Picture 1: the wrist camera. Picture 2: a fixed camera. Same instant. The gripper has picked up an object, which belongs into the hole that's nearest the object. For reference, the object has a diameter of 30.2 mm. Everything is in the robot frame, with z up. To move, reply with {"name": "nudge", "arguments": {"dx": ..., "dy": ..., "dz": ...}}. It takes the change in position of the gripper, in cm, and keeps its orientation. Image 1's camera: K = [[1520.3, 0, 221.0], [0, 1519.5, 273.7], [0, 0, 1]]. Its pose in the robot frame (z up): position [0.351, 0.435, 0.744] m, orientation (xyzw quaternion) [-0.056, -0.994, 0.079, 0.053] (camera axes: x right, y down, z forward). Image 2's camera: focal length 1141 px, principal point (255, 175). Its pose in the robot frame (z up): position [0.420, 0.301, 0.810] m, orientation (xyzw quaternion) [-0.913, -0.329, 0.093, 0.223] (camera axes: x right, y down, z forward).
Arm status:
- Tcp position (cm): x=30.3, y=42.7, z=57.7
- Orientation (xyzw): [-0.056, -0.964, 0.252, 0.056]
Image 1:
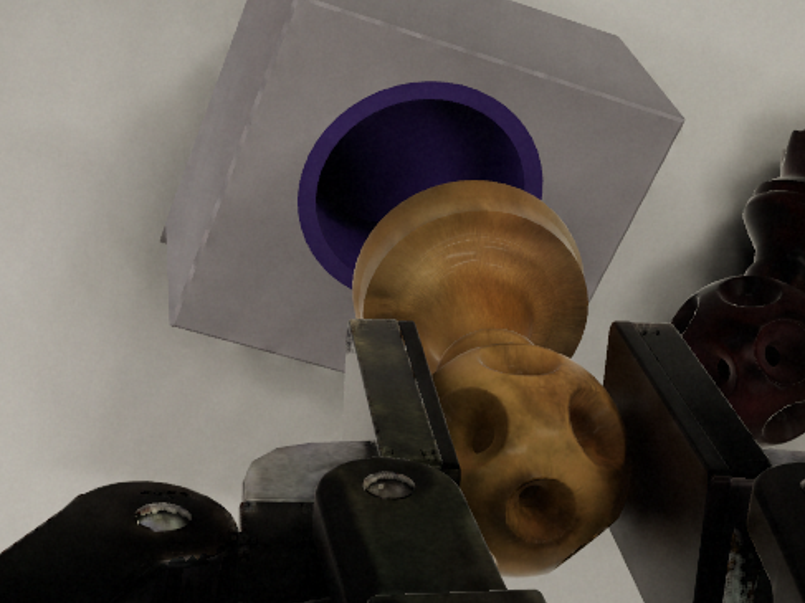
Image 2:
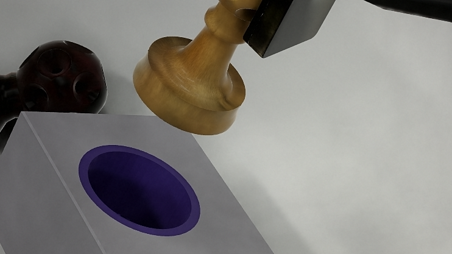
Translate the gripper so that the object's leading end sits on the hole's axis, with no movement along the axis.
{"name": "nudge", "arguments": {"dx": 0.0, "dy": 0.4, "dz": -0.3}}
